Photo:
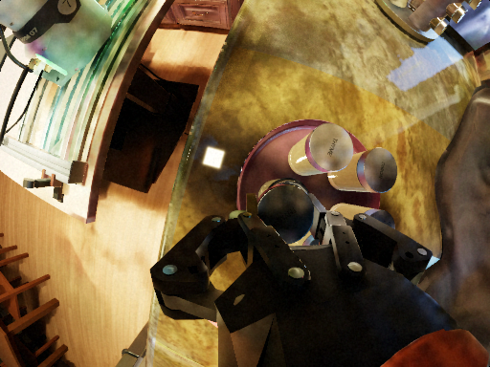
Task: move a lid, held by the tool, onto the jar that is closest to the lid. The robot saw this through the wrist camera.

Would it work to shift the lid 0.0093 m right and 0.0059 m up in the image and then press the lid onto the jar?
Yes. It's already straight, so go ahead.
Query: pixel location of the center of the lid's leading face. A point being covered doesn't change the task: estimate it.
(282, 212)
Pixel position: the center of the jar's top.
(290, 203)
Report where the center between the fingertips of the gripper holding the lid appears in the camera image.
(278, 204)
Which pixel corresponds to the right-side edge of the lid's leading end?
(309, 212)
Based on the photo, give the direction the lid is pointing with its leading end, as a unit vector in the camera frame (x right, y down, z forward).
[-0.01, -0.01, 1.00]
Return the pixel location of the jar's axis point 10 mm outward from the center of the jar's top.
(292, 204)
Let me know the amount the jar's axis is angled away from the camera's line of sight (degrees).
13.3 deg
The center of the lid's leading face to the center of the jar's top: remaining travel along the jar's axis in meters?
Hard to tell from nearly end-on: roughly 0.0130 to 0.0310 m. A side view would settle it.
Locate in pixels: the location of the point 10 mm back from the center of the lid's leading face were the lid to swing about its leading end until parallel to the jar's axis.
(284, 214)
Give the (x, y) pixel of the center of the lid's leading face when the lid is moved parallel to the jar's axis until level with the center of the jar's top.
(279, 210)
